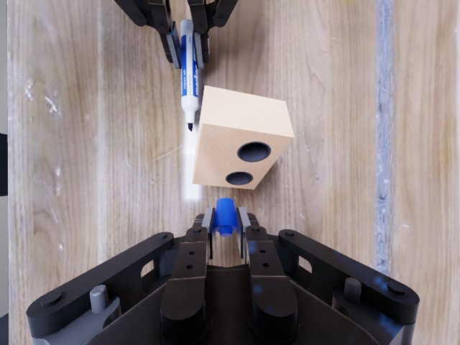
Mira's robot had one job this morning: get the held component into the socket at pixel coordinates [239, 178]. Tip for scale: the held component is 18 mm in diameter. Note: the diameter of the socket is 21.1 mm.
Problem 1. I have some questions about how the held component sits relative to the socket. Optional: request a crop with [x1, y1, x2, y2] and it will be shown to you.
[200, 150, 300, 250]
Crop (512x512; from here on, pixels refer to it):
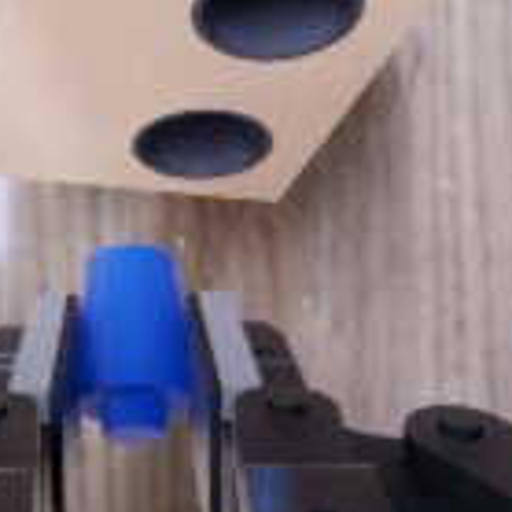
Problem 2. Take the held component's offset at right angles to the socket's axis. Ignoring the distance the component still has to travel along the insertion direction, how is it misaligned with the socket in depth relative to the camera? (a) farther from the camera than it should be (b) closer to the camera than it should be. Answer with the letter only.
a
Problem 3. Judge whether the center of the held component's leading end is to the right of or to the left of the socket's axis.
left
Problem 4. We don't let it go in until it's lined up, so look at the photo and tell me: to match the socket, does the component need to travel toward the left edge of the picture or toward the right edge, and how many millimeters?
Toward the right edge, 12 mm
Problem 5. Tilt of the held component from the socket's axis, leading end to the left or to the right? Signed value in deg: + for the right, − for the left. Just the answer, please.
-1
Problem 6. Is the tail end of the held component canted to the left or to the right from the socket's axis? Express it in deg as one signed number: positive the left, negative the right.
-1
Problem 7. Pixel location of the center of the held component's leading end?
(131, 264)
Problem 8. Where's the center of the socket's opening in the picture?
(202, 146)
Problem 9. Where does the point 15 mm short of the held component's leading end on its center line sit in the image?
(133, 351)
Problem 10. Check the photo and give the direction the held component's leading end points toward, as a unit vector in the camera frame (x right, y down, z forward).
[-0.03, -0.82, 0.58]
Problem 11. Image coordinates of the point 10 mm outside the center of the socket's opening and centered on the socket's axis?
(205, 199)
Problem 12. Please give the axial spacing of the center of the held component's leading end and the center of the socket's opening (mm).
19
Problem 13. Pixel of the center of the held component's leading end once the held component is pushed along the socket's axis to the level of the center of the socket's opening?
(130, 165)
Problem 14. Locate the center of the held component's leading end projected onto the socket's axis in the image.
(207, 248)
